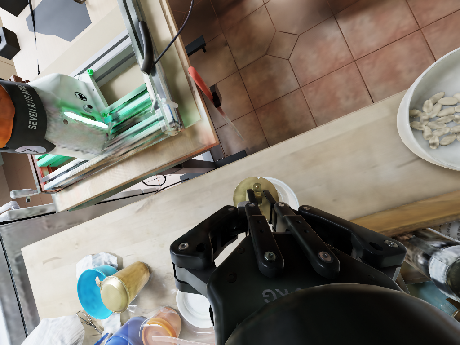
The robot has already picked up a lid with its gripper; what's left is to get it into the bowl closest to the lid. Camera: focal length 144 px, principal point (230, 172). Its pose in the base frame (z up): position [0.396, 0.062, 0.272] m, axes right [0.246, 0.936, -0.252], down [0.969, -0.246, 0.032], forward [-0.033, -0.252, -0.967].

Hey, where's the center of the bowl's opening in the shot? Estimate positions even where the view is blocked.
(265, 212)
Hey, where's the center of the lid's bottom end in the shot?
(255, 198)
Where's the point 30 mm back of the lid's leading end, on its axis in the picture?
(257, 200)
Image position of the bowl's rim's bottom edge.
(264, 241)
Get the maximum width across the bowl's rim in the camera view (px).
63 px
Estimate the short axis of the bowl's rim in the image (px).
58 px
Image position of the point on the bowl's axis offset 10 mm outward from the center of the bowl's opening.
(265, 214)
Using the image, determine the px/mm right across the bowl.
0.7
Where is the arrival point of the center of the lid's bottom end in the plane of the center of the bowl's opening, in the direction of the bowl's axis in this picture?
(256, 197)
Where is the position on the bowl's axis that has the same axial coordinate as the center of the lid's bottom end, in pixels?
(265, 214)
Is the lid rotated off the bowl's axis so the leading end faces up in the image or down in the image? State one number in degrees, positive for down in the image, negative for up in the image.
7.5
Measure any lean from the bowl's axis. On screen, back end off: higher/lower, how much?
Higher, 7.5°
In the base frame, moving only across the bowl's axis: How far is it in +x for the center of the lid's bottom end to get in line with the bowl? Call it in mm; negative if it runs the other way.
22.8
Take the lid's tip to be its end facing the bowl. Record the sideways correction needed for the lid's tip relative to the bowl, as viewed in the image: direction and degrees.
Right, 8.4°
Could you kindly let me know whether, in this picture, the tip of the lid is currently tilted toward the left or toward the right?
The tip is tilted toward the left.
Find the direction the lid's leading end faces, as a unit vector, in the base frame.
[0.09, -0.18, -0.98]
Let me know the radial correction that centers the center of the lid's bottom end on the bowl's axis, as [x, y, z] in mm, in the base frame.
[22.8, 7.1, 0.0]
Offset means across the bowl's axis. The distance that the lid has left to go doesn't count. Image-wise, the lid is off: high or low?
High
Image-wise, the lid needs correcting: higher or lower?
Lower
